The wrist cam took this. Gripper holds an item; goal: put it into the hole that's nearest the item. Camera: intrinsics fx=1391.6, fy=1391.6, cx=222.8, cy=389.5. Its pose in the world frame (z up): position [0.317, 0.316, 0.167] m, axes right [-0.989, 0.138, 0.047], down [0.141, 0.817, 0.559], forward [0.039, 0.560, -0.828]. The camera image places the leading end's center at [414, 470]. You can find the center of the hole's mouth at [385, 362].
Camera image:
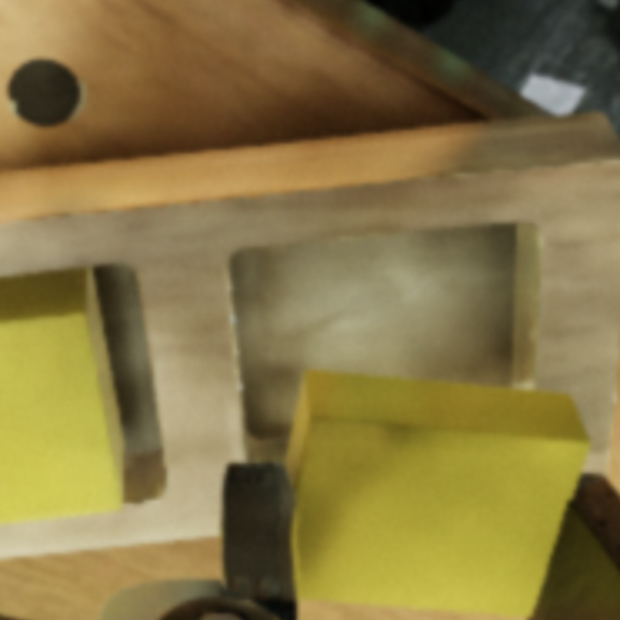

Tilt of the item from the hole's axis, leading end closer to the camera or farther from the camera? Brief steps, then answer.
Leading end at [414, 470]
10 mm back along its center line: [426, 520]
If it were straight, that would be at [429, 523]
The difference has a component of 2.8 px closer to the camera
At about 6.64 px/mm, that's 2.8 / 6.64 = 0.4 mm
Its rear end leans asin(0.4 / 10) = 2° that way, so its leading end points farther from the camera
So: Farther
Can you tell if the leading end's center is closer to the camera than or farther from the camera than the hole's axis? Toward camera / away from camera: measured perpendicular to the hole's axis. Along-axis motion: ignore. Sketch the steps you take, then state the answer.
Leading end at [414, 470], hole at [385, 362]
Gap along the axis ≈ 20.6 mm
Pushed straight in, it lands at [390, 376]
Its miss has a component of 14.7 px farther from the camera
Scale that way ≈ 6.22 px/mm
Offset = 14.7 / 6.22 = 2.4 mm
So: Farther
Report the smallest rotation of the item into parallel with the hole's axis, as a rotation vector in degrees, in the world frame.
[-2, -1, 0]
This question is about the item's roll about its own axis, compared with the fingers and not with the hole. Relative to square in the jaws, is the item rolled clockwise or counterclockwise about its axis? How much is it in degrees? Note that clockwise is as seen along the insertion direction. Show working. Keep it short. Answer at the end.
Across its leading end, its midline runs from [283, 458] to [544, 481]
Square in the fingers, that would run from [282, 465] to [546, 474]
So it's rolled about 4° clockwise
So: Clockwise, 4°
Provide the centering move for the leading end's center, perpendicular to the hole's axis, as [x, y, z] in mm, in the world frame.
[0.4, -2.3, 0.0]
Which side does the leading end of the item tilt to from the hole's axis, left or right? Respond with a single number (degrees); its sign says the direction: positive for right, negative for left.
1
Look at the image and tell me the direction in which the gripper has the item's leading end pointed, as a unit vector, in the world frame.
[-0.02, 0.04, -1.00]
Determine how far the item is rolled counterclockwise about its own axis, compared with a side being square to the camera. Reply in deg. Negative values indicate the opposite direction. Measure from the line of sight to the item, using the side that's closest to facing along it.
-21
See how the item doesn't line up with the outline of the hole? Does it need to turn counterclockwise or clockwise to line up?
counterclockwise
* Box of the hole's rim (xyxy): [224, 217, 540, 490]
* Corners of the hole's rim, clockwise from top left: [224, 249], [540, 217], [529, 463], [248, 490]
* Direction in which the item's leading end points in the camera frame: [-0.02, -0.53, 0.85]
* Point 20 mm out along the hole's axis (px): [409, 452]
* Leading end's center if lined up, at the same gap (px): [410, 455]
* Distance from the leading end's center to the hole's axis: 2.4 mm
